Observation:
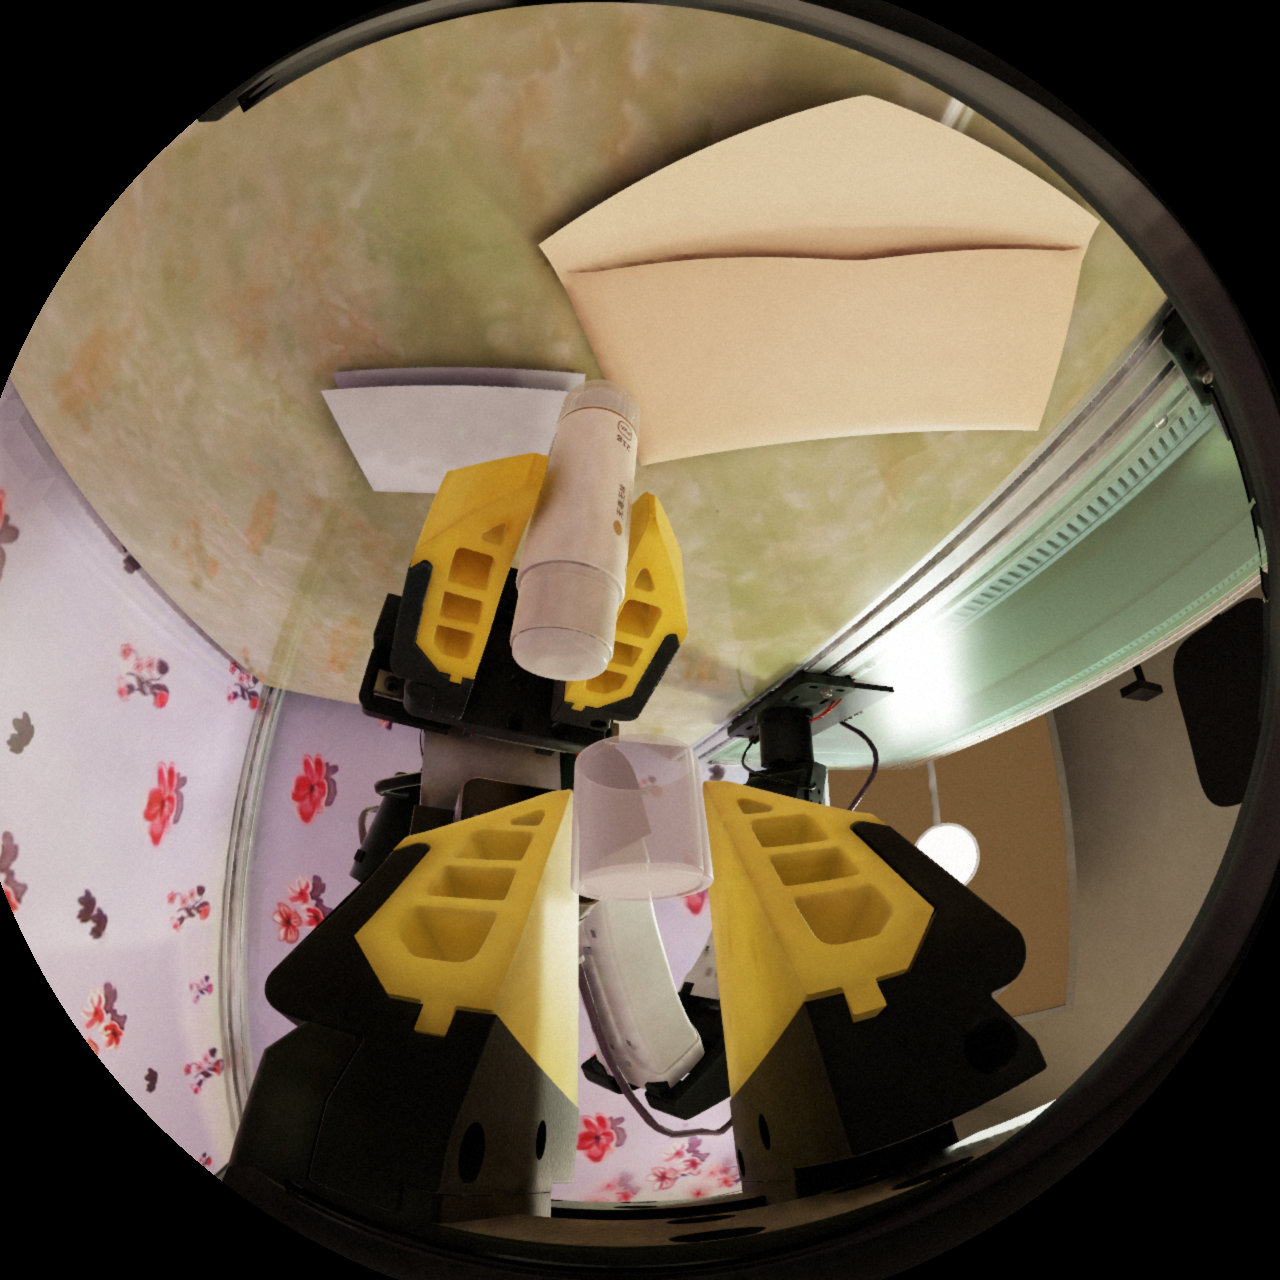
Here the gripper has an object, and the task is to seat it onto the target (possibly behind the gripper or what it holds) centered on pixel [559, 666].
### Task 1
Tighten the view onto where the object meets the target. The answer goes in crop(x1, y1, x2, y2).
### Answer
crop(400, 560, 820, 980)
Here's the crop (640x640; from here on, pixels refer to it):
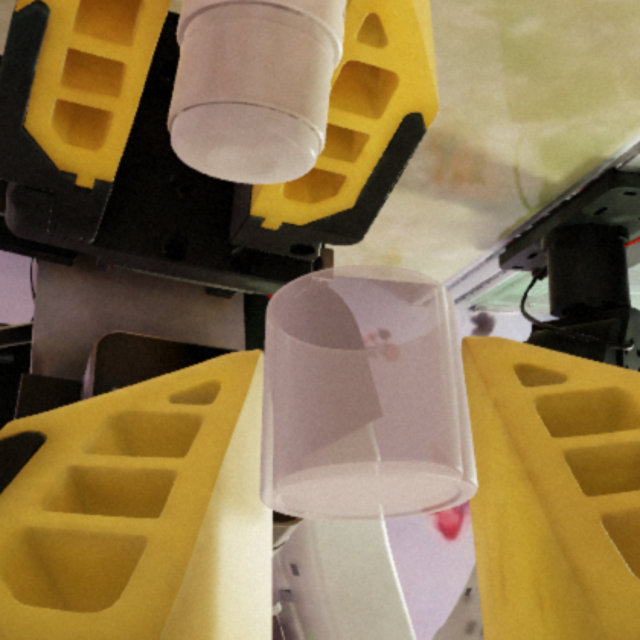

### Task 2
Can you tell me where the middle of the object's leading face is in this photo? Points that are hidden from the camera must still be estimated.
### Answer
(360, 312)

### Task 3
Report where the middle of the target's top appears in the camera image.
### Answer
(243, 162)

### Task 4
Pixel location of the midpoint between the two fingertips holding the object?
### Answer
(364, 374)

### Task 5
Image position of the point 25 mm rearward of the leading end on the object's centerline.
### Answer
(368, 492)

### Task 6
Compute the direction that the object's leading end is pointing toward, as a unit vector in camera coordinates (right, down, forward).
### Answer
[-0.04, -0.73, 0.69]

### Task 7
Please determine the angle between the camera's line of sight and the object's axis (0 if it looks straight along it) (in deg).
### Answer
62°

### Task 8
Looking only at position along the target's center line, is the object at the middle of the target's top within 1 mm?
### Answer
No

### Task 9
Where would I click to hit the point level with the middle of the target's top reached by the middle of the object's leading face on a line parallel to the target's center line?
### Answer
(365, 183)

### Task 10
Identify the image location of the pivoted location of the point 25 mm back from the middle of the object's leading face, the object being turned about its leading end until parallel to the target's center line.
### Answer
(353, 497)

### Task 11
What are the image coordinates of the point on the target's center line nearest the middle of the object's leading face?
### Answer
(229, 296)

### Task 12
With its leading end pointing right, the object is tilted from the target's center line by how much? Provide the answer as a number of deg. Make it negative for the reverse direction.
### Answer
-3

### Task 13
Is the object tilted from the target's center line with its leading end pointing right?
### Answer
No

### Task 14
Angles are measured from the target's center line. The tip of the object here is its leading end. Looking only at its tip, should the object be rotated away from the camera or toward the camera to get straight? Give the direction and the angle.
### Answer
Toward the camera, 17°

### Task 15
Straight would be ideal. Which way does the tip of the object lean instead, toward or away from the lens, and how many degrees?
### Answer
Away from the lens, 17°

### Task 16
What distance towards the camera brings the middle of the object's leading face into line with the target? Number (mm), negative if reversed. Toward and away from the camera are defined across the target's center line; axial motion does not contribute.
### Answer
4.3

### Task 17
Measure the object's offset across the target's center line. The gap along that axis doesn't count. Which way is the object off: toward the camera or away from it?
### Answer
Away from the camera, 4.3 mm.
